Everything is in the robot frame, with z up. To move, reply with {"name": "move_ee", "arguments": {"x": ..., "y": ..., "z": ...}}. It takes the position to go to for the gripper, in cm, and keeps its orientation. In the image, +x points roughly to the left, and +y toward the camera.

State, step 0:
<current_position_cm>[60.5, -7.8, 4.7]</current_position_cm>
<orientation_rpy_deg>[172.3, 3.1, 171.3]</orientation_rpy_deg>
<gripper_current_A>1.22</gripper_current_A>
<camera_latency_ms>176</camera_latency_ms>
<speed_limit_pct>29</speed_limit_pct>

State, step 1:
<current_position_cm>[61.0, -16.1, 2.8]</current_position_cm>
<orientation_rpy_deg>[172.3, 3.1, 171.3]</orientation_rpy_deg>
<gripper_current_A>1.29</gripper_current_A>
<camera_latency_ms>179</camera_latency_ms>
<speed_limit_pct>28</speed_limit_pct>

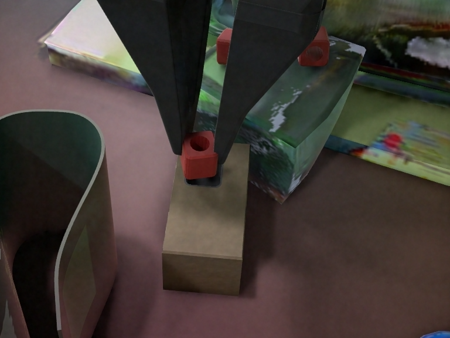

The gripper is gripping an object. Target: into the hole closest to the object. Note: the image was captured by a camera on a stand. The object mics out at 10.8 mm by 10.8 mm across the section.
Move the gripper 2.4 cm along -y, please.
{"name": "move_ee", "arguments": {"x": 61.0, "y": -18.5, "z": 2.8}}

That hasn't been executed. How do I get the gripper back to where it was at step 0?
{"name": "move_ee", "arguments": {"x": 60.5, "y": -7.8, "z": 4.7}}

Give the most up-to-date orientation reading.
[172.3, 3.1, 171.3]

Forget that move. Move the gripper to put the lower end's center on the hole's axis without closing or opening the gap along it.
{"name": "move_ee", "arguments": {"x": 60.8, "y": -16.3, "z": 2.8}}
